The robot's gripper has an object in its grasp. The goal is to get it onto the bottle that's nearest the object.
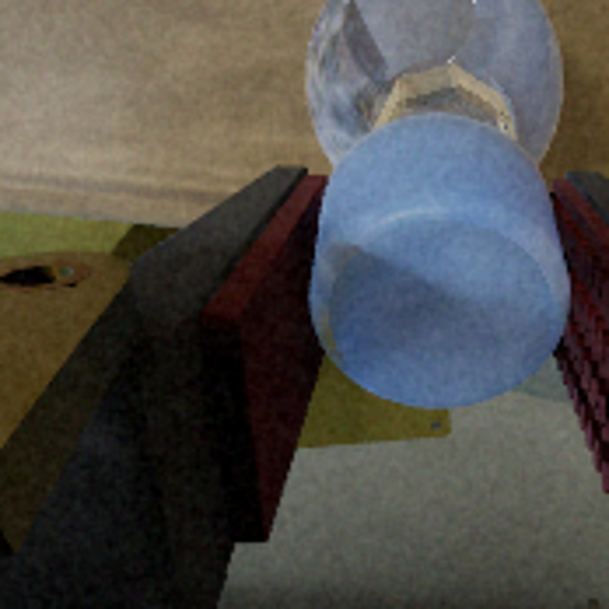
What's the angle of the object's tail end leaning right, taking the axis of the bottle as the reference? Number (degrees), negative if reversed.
-1
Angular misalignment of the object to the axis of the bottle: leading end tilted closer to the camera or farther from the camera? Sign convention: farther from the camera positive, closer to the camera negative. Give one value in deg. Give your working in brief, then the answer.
If it were straight, the object would be seen about 21° from end-on
It's seen about 29° from end-on
Its tail end leans 29 - 21 = 8° farther from the camera, so its leading end points closer to the camera
So: -8
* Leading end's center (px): (437, 224)
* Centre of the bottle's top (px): (447, 167)
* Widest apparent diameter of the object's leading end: 229 px
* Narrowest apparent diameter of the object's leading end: 205 px
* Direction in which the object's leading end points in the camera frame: [-0.04, -0.68, 0.73]
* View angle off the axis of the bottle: 17 degrees
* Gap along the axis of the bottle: 26.7 mm
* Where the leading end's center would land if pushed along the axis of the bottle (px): (432, 167)
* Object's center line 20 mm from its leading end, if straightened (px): (441, 285)
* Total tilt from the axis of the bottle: 9 degrees
